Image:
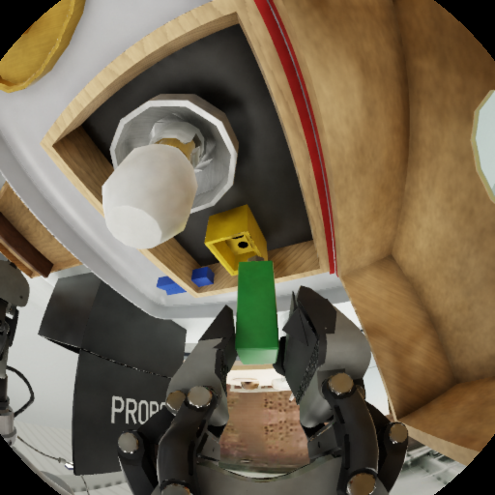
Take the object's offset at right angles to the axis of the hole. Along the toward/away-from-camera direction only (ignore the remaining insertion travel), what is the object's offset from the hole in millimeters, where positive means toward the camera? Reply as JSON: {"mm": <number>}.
{"mm": -3}

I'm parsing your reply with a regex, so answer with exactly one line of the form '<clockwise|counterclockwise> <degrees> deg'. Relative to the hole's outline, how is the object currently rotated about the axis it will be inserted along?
clockwise 17 deg

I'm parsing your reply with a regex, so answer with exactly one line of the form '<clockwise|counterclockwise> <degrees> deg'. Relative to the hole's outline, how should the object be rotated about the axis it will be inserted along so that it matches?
counterclockwise 17 deg

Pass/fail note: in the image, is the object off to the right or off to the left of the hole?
Off to the right

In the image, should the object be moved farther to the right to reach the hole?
No

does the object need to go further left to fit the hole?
yes

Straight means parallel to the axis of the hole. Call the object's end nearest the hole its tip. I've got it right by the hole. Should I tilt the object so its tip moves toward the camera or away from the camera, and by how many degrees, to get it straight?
Tip toward the camera, 4°

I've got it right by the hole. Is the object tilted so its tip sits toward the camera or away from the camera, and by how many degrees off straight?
Tip away from the camera, 4°

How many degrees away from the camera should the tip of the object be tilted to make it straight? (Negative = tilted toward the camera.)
-4°
